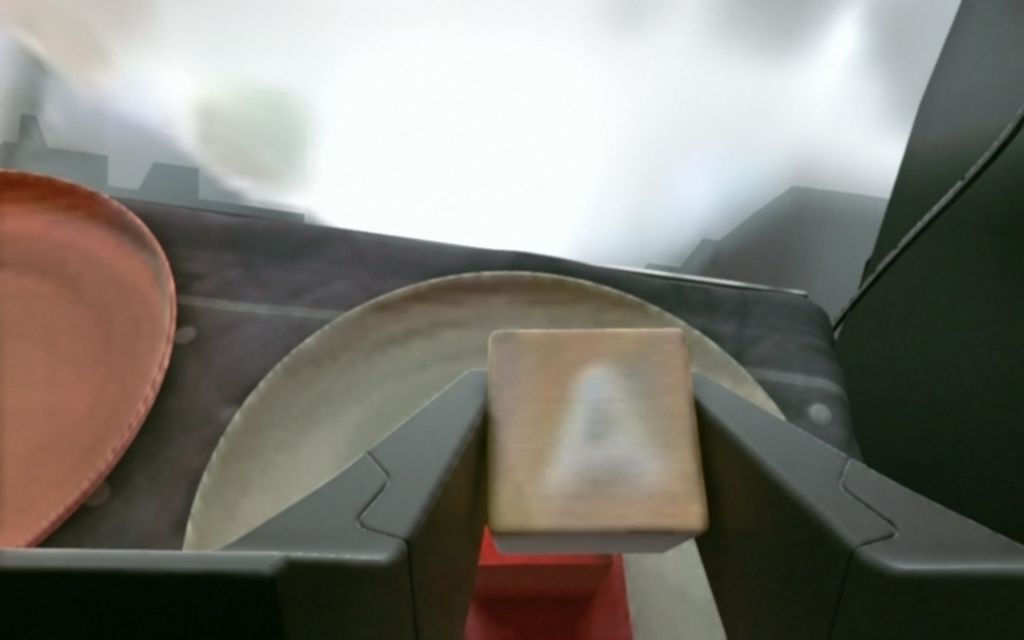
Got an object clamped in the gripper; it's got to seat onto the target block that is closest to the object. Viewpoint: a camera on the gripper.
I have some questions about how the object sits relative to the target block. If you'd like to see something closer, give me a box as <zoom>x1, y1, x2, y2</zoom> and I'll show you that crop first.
<zoom>310, 220, 730, 640</zoom>
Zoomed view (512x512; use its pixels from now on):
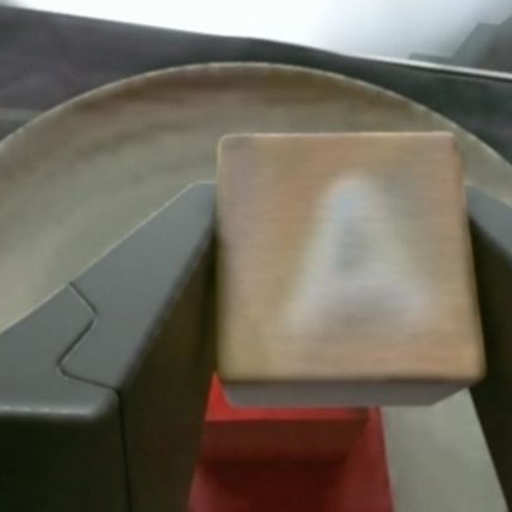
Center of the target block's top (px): (280, 335)
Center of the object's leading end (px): (327, 302)
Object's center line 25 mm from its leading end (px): (341, 257)
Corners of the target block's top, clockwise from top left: (198, 261), (352, 261), (371, 419), (196, 420)
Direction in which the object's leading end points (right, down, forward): [0.02, 0.42, 0.91]
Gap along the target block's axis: 30.8 mm
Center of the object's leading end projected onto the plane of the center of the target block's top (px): (302, 375)
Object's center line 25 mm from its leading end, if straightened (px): (356, 216)
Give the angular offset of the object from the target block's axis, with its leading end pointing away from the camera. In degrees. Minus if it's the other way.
13
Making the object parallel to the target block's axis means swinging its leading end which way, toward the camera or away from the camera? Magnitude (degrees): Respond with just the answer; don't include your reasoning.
Toward, 13°
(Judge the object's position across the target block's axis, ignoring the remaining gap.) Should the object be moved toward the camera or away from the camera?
away from the camera
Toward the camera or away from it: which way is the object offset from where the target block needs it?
Toward
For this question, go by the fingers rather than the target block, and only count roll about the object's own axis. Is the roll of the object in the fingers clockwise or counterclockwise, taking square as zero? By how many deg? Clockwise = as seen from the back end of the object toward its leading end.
Counterclockwise, 1°
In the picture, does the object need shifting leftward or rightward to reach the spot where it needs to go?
It needs shifting leftward.
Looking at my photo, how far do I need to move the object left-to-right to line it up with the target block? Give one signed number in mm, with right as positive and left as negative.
-5.8 mm
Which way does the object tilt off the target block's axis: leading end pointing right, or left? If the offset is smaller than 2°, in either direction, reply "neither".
neither
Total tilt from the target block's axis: 13°
